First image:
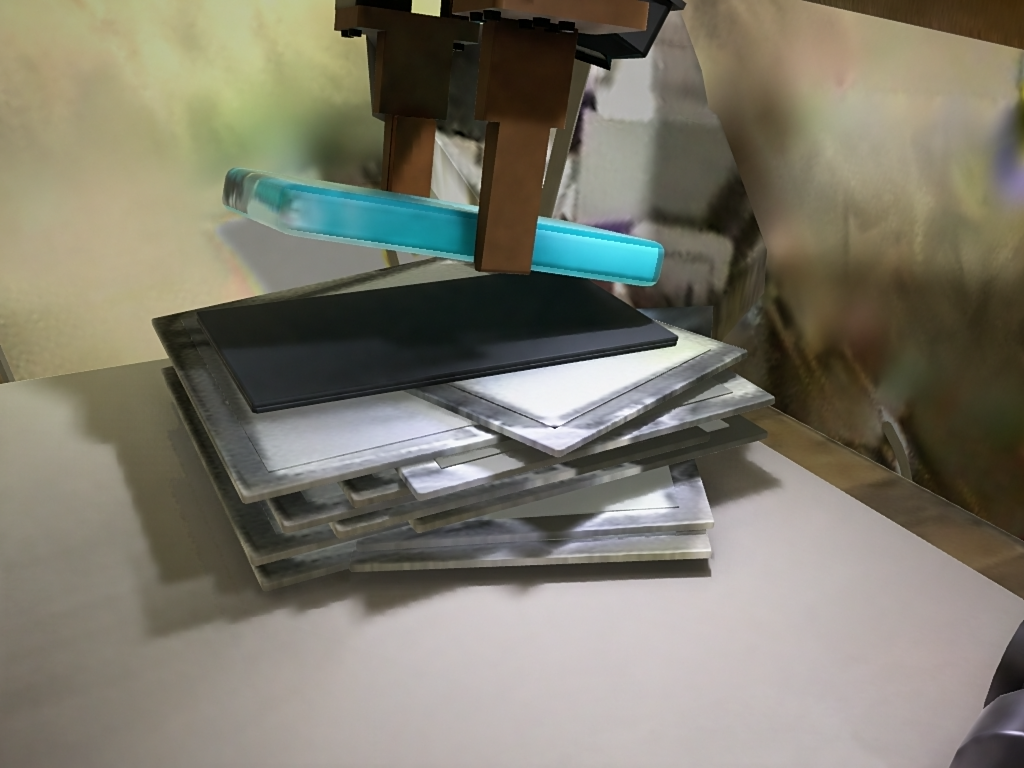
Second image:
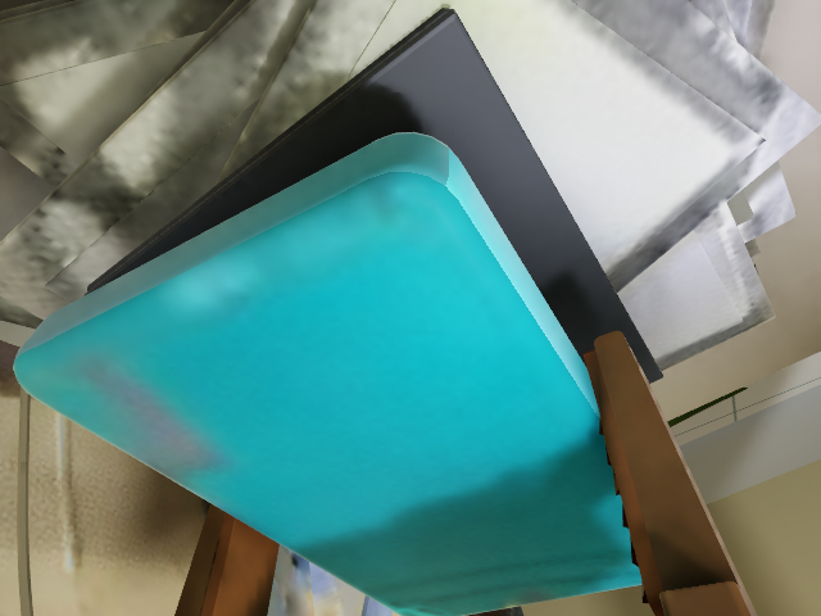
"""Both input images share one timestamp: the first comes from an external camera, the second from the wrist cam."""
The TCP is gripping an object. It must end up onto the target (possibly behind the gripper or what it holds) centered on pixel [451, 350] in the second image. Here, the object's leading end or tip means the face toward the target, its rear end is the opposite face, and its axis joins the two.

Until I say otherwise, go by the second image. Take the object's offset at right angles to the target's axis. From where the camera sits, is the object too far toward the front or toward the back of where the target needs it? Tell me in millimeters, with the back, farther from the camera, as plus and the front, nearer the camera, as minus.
-2.0 mm
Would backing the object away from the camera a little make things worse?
No
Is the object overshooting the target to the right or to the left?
left
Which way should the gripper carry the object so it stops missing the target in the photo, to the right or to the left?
It should carry it to the right.
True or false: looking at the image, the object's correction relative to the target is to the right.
True
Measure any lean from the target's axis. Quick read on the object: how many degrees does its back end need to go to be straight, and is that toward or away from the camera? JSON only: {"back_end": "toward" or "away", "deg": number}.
{"back_end": "away", "deg": 10}
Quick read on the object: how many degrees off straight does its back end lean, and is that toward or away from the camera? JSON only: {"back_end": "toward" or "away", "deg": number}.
{"back_end": "toward", "deg": 10}
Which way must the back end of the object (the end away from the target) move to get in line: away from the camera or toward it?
Away from the camera
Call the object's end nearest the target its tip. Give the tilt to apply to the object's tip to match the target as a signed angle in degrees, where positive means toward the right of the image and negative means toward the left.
-14°
